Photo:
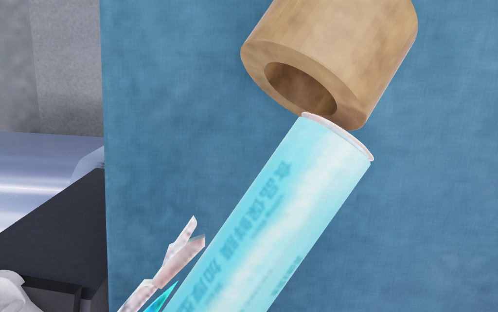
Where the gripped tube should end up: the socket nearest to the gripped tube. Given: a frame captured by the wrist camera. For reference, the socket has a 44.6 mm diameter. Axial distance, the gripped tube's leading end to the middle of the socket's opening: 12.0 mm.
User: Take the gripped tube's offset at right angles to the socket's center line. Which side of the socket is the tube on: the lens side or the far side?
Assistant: the lens side

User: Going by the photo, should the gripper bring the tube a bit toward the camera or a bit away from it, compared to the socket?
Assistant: A bit away from the camera, 7.2 mm.

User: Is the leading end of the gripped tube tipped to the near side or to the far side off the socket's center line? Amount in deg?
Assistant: Near side, 9°

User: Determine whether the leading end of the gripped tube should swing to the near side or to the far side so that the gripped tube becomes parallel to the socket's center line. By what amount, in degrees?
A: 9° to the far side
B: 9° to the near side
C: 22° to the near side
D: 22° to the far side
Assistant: A

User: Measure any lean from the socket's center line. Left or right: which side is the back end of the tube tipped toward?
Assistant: Left

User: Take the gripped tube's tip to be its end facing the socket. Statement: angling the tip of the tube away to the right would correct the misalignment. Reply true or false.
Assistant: false
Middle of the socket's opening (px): [299, 90]
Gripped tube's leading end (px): [338, 134]
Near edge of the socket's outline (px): [305, 72]
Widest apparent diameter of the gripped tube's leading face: 85 px
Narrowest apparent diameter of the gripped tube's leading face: 16 px
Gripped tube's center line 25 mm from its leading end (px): [309, 175]
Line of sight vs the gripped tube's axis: 80°
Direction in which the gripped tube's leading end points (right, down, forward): [0.58, -0.82, -0.02]
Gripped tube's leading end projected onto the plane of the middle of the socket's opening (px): [350, 114]
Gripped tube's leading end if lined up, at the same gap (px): [287, 108]
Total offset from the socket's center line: 29.6 mm
